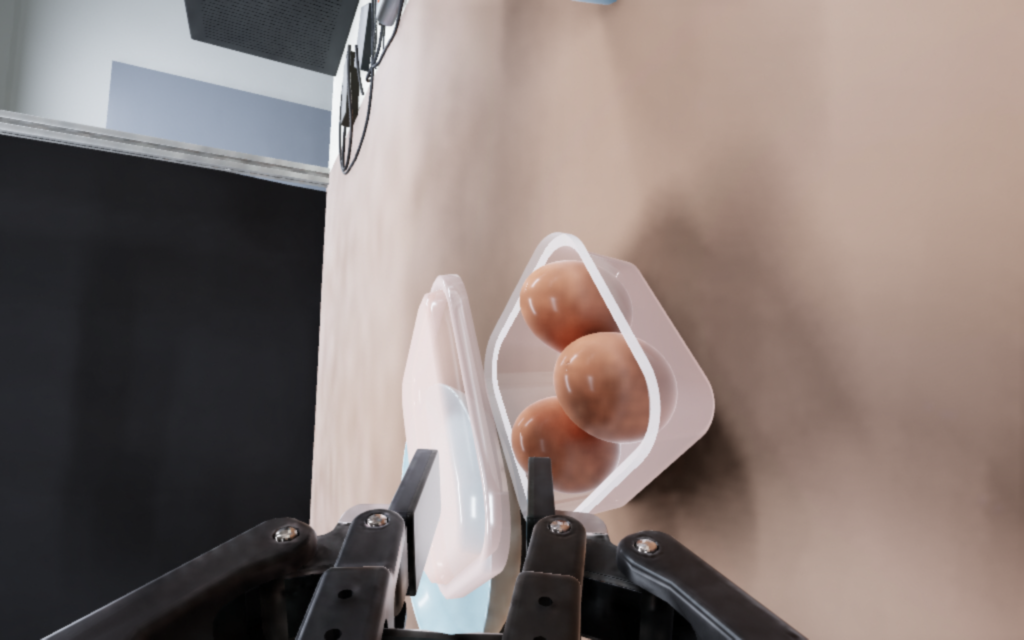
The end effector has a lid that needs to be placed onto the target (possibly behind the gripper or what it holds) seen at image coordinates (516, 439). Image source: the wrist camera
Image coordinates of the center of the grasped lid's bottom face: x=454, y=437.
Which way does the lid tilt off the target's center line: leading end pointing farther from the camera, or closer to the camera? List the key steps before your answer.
If it were straight, the lid would be seen about 69° from end-on
It's seen about 77° from end-on
Its tail end leans 77 - 69 = 8° farther from the camera, so its leading end points closer to the camera
Answer: Closer
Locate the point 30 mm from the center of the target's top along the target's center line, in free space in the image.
x=445, y=442
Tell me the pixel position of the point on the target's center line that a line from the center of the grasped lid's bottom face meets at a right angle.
x=454, y=442
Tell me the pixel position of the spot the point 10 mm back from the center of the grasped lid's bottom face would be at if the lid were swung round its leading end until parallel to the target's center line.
x=429, y=439
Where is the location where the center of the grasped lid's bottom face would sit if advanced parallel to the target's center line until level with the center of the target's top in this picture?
x=515, y=434
